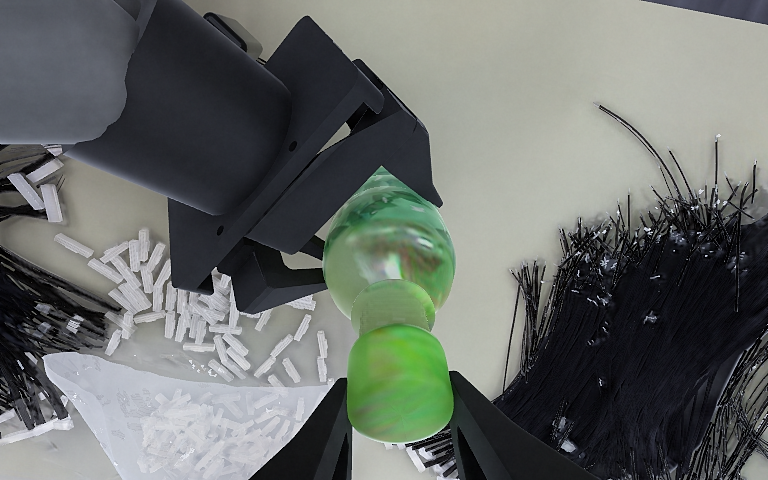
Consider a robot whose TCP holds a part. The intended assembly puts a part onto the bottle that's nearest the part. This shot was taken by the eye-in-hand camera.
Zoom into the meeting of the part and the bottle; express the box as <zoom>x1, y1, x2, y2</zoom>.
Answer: <zoom>300, 310, 450, 460</zoom>
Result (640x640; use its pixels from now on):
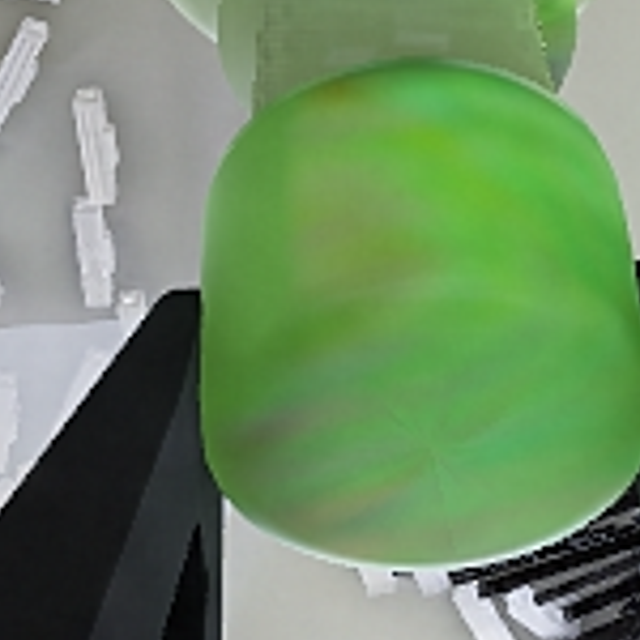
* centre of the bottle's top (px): (407, 163)
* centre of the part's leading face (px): (410, 207)
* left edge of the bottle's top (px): (247, 172)
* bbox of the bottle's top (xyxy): [248, 31, 565, 286]
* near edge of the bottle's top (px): (399, 30)
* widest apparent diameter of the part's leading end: 411 px
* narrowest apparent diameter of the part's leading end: 285 px
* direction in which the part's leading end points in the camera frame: [-0.04, -0.51, 0.86]
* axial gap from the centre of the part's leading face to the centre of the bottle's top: 5.6 mm
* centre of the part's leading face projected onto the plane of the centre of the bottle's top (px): (407, 156)
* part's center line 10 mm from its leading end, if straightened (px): (417, 309)
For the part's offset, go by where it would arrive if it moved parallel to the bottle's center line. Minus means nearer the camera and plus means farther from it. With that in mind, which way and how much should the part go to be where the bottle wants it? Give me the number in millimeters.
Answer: +0.7 mm
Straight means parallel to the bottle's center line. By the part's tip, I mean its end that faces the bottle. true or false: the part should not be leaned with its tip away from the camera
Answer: false
